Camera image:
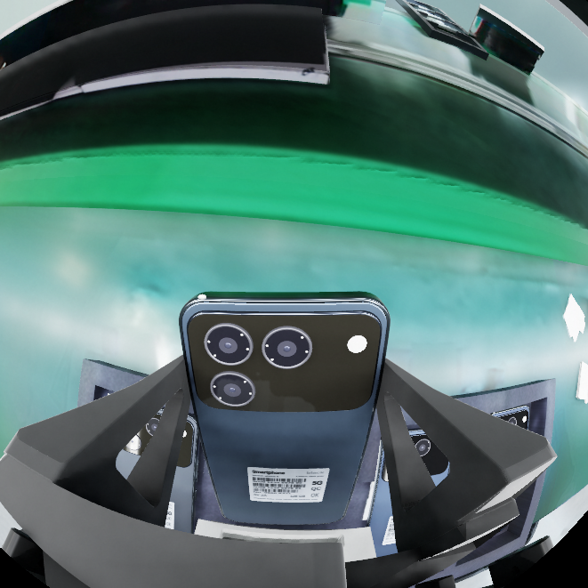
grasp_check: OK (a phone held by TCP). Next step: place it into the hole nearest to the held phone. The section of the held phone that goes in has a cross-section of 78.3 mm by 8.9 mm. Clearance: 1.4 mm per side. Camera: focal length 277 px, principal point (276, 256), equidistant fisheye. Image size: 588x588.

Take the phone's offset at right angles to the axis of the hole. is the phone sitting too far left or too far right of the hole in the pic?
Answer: too far left
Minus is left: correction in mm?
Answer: 4.1 mm
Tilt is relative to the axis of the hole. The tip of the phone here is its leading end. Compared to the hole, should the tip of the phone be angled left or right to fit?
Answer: Left.
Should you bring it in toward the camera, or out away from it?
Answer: In toward the camera
